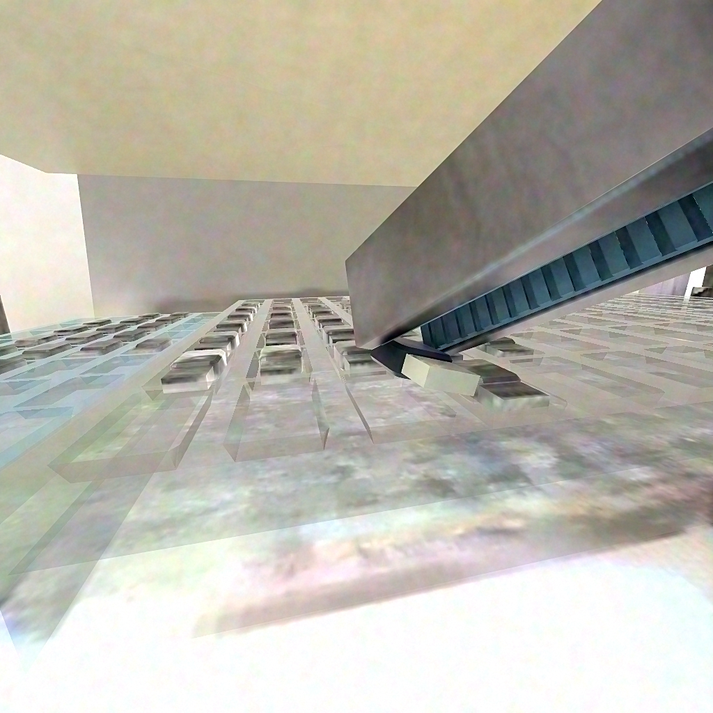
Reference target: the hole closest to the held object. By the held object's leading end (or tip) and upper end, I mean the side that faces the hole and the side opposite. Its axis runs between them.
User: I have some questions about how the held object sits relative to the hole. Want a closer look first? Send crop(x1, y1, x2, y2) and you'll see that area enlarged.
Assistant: crop(290, 270, 560, 540)
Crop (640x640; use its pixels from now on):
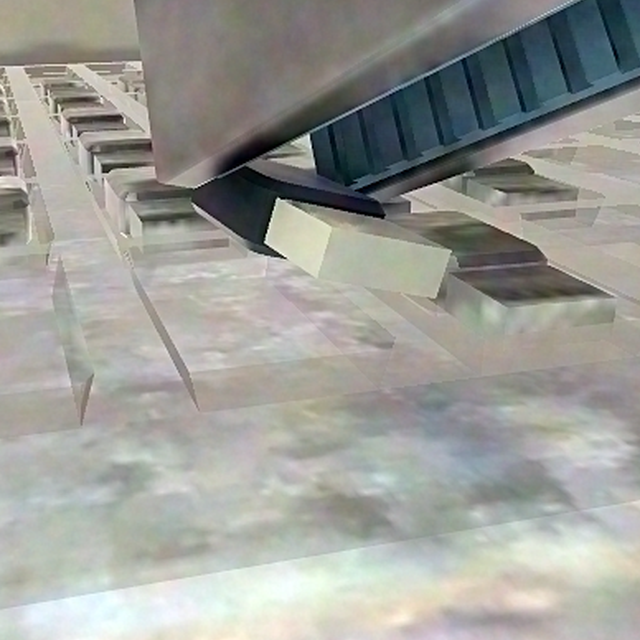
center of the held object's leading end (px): (293,252)
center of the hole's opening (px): (239,288)
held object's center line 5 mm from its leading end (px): (307,205)
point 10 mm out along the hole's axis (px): (239,197)
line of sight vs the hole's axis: 69 degrees
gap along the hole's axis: 5 mm
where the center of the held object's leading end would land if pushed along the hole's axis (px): (292,298)
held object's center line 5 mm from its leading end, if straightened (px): (294,204)
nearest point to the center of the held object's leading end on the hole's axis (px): (239,244)
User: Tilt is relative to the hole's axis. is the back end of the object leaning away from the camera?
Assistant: yes
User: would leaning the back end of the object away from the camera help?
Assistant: no
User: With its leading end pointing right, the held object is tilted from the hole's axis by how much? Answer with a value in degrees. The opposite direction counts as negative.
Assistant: -15
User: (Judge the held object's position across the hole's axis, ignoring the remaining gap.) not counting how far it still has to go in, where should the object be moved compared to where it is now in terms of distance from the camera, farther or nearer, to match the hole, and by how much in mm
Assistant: farther, 2 mm
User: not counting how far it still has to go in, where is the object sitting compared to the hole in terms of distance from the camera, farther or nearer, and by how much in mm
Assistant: nearer, 2 mm
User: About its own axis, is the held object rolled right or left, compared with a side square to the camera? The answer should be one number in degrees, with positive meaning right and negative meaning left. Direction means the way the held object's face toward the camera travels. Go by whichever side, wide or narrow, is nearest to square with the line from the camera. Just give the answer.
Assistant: 31
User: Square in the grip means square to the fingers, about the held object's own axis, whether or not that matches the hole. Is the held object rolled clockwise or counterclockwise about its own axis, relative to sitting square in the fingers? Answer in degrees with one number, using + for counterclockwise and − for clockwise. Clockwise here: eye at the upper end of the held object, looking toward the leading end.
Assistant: -18
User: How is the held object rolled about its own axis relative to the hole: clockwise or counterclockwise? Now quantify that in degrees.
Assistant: 6 degrees counterclockwise
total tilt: 16 degrees
